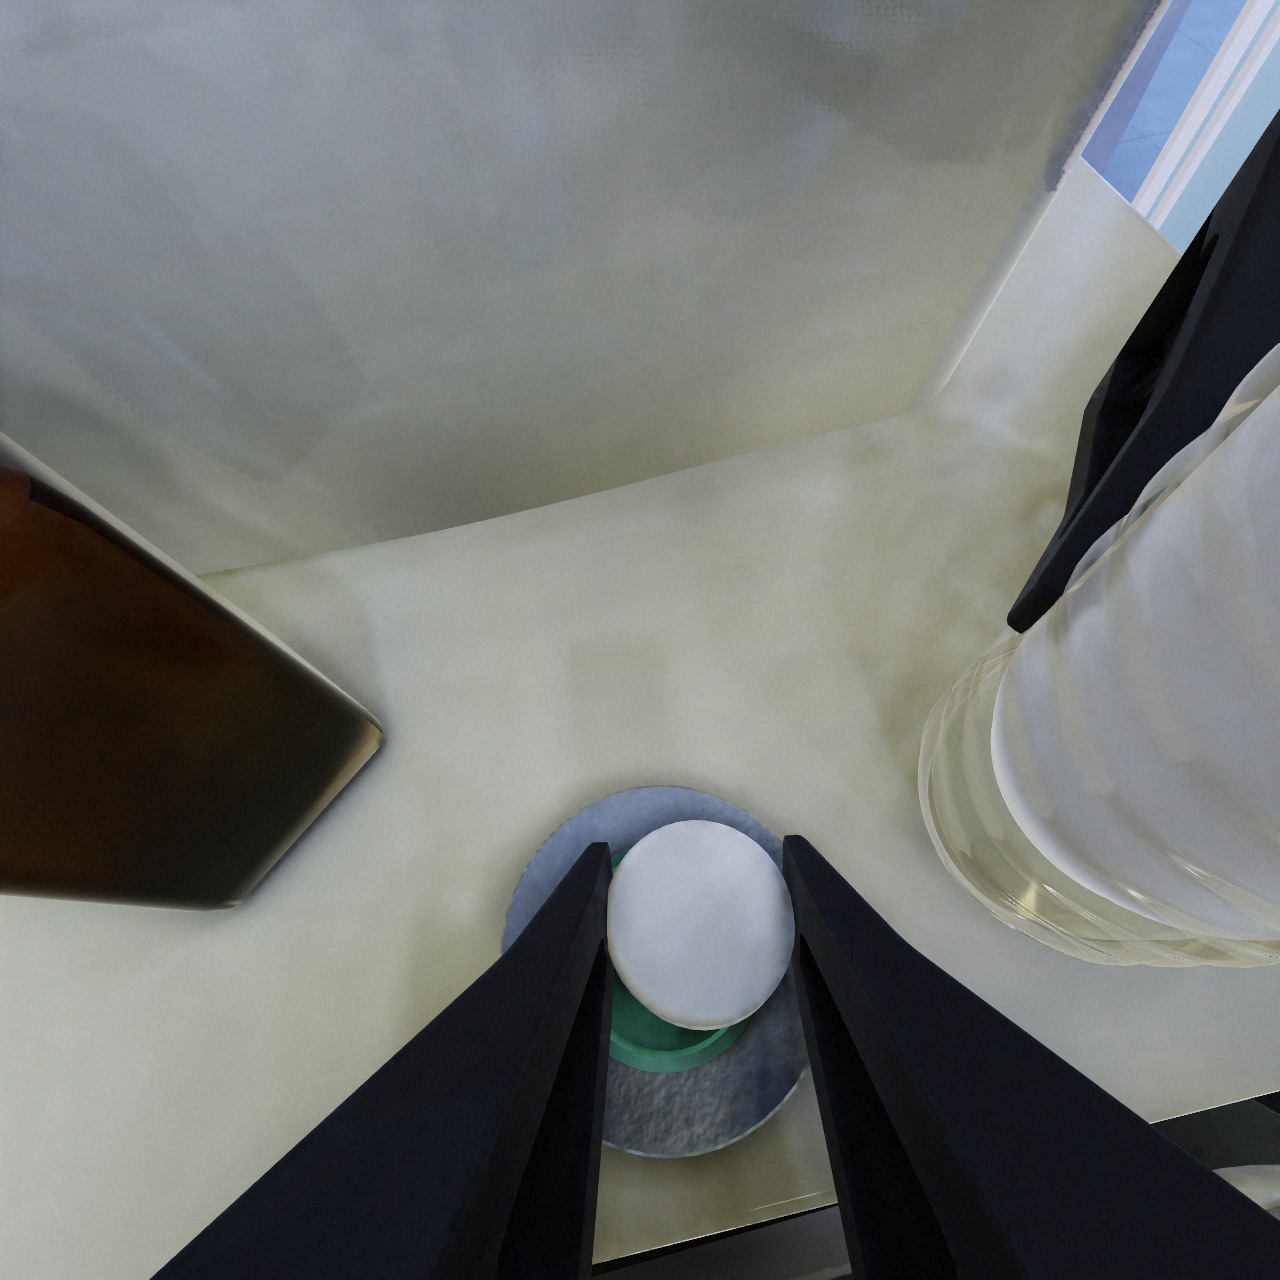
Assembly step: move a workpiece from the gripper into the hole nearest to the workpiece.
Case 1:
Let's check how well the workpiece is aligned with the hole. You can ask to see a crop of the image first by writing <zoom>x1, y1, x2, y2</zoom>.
<zoom>450, 710, 950, 1210</zoom>
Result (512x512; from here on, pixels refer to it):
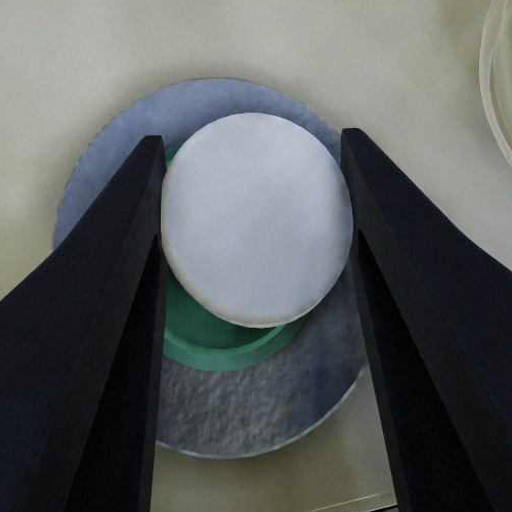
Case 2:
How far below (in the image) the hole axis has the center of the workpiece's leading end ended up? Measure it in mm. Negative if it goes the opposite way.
-3.3
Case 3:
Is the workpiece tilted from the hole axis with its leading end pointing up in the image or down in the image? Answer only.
down
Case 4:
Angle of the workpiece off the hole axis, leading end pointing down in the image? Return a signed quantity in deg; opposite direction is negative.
6
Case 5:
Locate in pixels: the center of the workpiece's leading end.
(255, 223)
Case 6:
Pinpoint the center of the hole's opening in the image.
(216, 245)
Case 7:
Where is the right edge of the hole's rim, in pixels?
(310, 245)
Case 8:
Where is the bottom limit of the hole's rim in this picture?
(217, 357)
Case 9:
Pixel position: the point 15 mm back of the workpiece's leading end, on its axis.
(253, 208)
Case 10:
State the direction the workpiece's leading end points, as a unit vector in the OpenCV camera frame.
[0.09, 0.54, 0.84]
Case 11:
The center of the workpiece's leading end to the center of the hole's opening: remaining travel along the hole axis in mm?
Can't tell exactly from nearly end-on: probably 1 to 14 mm. A side view would help.
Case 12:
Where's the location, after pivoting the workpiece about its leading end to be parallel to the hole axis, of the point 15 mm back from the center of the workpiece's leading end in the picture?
(254, 219)
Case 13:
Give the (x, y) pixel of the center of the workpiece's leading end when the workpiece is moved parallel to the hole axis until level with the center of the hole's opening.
(255, 224)
